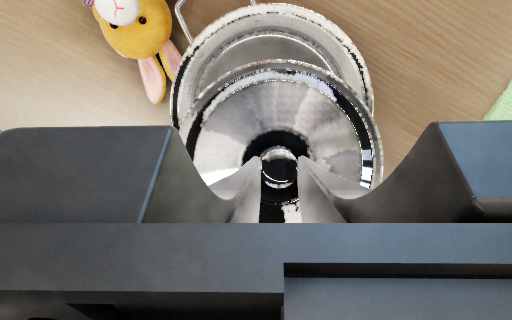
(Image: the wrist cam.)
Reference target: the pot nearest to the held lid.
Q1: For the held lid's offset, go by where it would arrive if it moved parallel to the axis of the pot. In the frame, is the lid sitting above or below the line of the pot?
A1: Below
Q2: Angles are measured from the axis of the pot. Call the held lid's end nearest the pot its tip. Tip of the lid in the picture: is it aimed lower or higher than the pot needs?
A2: lower
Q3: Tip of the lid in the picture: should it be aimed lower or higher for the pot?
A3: higher
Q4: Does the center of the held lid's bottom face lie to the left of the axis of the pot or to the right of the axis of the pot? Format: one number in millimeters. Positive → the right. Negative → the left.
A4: 2.9
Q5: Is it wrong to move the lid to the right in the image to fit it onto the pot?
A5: Yes
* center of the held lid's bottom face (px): [277, 165]
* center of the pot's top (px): [271, 111]
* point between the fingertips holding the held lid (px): [277, 163]
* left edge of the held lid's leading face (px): [189, 165]
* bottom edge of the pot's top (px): [270, 210]
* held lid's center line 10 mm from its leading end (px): [278, 168]
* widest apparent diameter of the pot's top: 208 px
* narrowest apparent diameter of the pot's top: 204 px
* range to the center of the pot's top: 16.4 cm
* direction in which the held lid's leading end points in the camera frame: [0.01, -0.10, 1.00]
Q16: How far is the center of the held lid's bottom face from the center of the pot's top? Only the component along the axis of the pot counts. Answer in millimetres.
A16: Hard to tell when looking along the axis: roughly 2 to 20 mm. A side view would settle it.
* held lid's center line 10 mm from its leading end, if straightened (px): [279, 170]
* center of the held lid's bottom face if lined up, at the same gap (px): [272, 112]
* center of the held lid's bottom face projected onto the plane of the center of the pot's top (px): [276, 163]
